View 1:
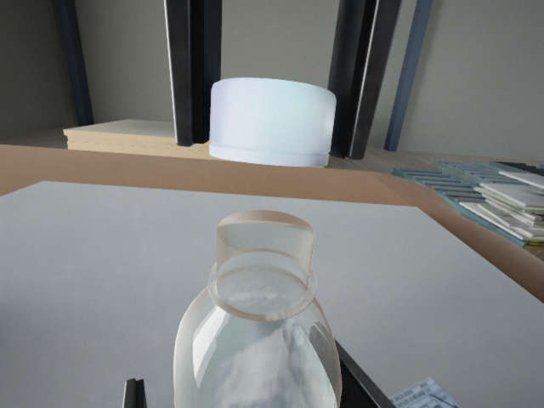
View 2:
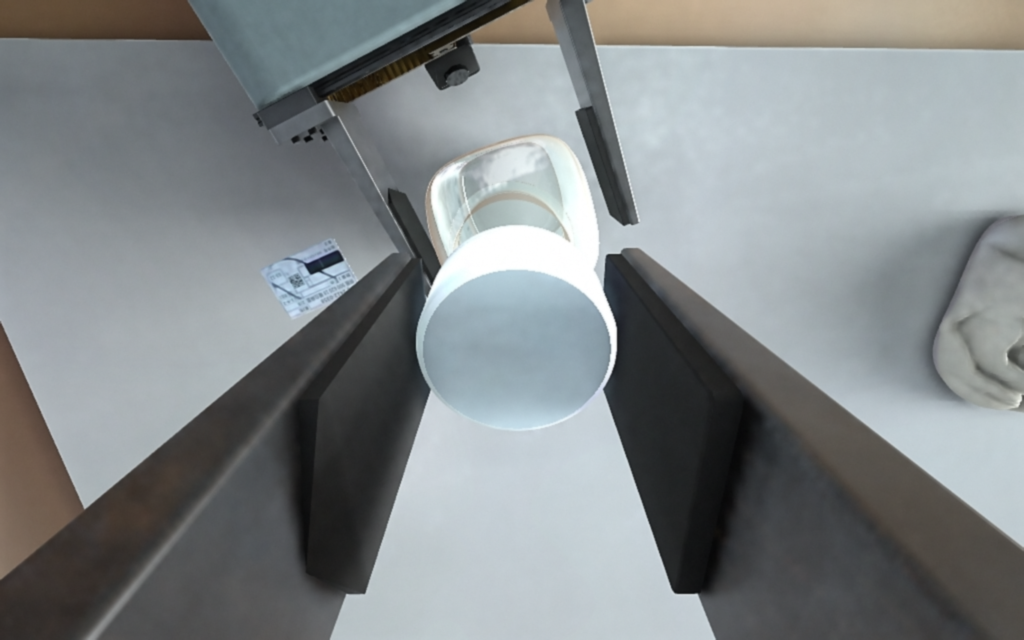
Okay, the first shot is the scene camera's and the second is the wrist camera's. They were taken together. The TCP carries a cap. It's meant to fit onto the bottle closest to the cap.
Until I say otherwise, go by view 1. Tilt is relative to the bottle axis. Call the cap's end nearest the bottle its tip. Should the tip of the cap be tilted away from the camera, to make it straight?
Yes

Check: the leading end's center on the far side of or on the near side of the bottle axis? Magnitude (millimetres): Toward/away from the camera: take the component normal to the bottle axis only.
4.7 mm to the far side

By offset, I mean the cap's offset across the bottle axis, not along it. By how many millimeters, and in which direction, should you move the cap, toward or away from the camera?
4.7 mm toward the camera
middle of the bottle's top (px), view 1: (266, 229)
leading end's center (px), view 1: (269, 158)
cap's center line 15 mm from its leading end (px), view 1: (273, 109)
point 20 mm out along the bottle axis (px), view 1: (270, 171)
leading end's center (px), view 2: (516, 307)
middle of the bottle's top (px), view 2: (512, 262)
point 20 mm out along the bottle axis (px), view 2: (513, 282)
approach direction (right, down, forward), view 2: [-0.01, -0.36, 0.93]
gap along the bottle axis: 23.1 mm
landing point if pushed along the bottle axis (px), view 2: (515, 278)
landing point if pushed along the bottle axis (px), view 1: (264, 222)

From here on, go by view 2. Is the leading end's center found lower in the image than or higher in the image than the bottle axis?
lower

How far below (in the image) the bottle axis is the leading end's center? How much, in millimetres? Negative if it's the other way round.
+4.7

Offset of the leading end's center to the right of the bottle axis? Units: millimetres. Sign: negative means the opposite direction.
+0.7
